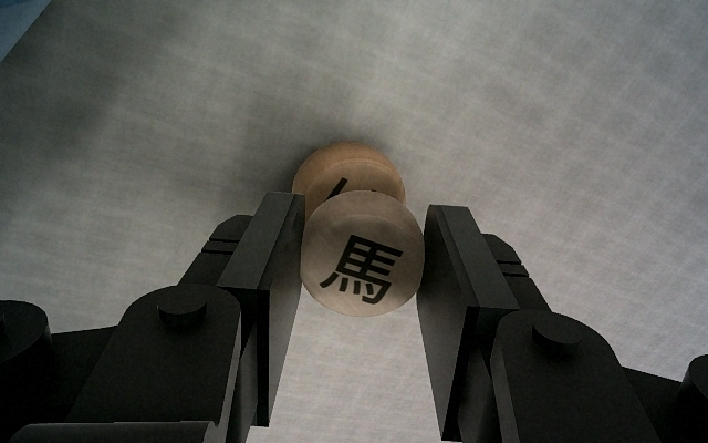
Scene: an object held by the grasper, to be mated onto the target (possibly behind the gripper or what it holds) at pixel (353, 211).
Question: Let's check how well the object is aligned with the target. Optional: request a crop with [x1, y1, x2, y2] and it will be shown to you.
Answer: [260, 120, 460, 320]
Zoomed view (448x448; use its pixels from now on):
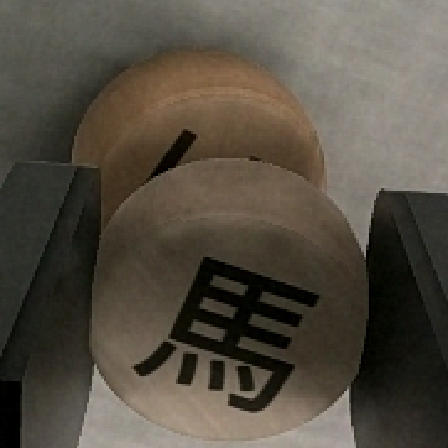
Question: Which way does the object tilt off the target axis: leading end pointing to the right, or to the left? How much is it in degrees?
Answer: 13° right
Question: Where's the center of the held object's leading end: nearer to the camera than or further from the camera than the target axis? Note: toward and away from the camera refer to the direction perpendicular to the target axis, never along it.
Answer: Further
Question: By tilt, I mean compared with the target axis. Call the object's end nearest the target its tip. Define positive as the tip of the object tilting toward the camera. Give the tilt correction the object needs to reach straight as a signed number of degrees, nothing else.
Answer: 7
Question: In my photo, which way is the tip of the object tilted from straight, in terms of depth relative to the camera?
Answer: Away from the camera
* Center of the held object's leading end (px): [229, 270]
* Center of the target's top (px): [209, 204]
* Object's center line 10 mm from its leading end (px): [227, 334]
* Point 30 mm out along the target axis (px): [298, 410]
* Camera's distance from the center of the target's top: 11.0 cm
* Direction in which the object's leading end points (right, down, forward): [0.03, -0.51, 0.86]
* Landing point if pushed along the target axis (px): [211, 228]
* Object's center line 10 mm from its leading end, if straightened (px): [257, 336]
